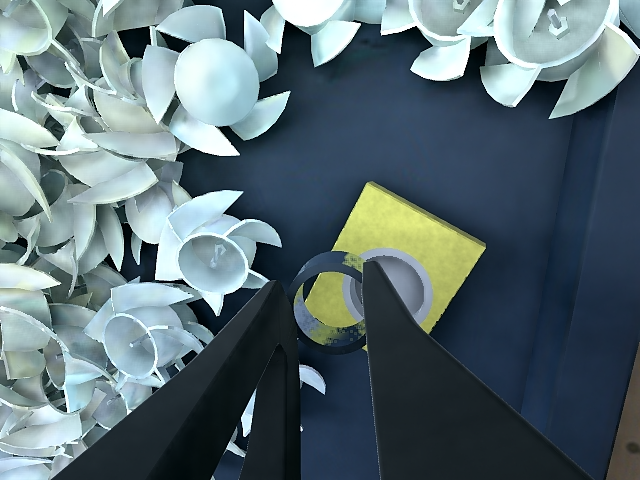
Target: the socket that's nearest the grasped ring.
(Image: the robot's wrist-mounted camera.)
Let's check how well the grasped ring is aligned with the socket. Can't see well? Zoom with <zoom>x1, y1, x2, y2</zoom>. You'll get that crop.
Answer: <zoom>230, 140, 470, 380</zoom>
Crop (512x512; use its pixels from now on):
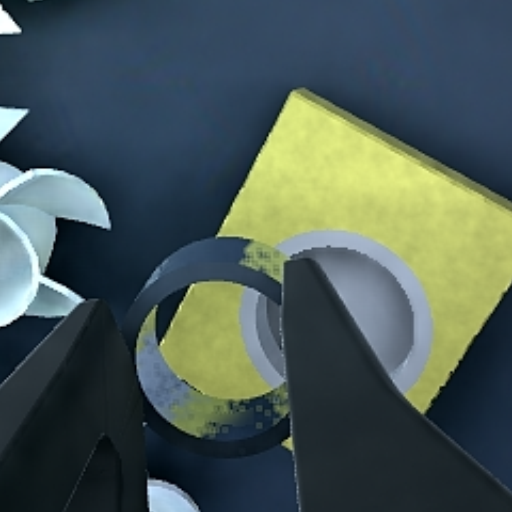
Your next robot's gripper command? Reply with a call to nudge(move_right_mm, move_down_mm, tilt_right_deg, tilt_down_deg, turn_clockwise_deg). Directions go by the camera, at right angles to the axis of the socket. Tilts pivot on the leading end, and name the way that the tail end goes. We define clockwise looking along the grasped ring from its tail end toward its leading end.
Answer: nudge(6.5, 9.1, -11, -2, 0)
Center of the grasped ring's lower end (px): (230, 328)
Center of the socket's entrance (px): (332, 324)
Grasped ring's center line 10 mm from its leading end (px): (220, 358)
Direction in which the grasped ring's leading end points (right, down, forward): [0.15, -0.22, 0.96]
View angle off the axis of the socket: 21°
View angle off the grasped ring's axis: 21°
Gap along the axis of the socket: 33.3 mm
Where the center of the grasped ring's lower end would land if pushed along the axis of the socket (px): (293, 265)
